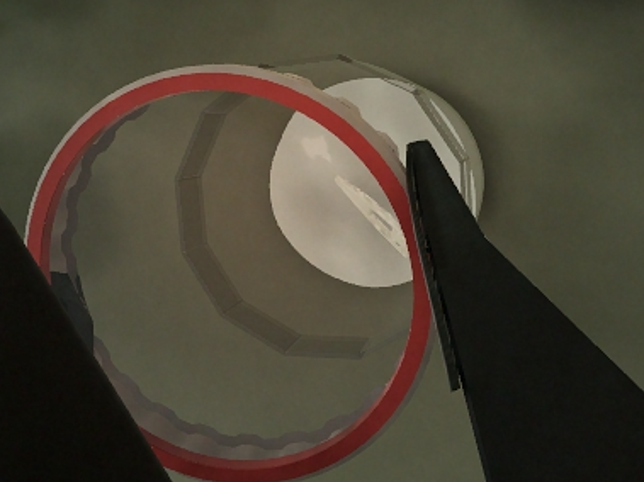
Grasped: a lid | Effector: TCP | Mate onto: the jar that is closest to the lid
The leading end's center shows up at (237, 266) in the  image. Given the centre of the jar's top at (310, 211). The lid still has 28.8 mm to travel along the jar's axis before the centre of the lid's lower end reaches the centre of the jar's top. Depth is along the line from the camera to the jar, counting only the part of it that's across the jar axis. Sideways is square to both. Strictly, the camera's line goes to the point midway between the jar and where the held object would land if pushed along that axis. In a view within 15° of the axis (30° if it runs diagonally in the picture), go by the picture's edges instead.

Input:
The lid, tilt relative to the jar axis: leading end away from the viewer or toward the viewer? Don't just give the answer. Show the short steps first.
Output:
If it were straight, the lid would be seen about 27° from end-on
It's seen about 23° from end-on
Its rear end leans 27 - 23 = 4° toward the viewer, so its leading end points away from the viewer
=> Away
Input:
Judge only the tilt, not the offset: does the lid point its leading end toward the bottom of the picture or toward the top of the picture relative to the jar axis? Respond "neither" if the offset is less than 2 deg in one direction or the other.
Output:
Up
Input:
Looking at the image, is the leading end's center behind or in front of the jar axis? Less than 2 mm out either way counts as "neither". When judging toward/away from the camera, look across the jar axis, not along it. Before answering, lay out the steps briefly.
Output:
Leading end at (237, 266), jar at (310, 211)
Gap along the axis ≈ 28.8 mm
Pushed straight on, it lands at (281, 243)
Its miss has a component of 40.2 px away from the viewer
Scale that way ≈ 3.62 px/mm
Offset = 40.2 / 3.62 = 11.1 mm
=> Behind
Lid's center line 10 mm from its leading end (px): (222, 279)
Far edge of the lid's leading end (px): (86, 341)
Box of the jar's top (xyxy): [174, 54, 470, 359]
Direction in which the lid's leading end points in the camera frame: [0.25, -0.16, 0.96]
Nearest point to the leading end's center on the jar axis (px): (270, 229)
